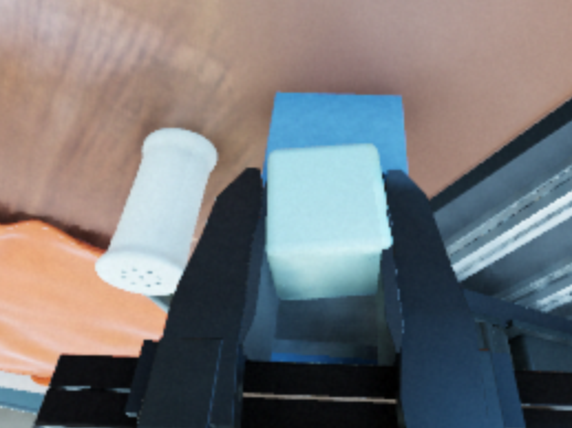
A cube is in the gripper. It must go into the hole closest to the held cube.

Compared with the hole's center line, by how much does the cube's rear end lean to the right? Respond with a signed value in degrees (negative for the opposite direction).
-1
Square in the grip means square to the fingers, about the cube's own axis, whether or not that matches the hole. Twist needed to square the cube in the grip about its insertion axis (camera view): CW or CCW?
CW
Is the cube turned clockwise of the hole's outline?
No.
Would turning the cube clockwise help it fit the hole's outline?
Yes.
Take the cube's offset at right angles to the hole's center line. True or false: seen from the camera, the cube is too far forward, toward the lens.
False
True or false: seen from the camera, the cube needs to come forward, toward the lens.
True
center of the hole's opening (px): (331, 277)
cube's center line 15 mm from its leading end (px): (327, 215)
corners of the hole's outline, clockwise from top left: (281, 220), (387, 225), (393, 346), (266, 338)
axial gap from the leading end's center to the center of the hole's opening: 7.7 mm
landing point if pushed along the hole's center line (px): (329, 259)
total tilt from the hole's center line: 1°
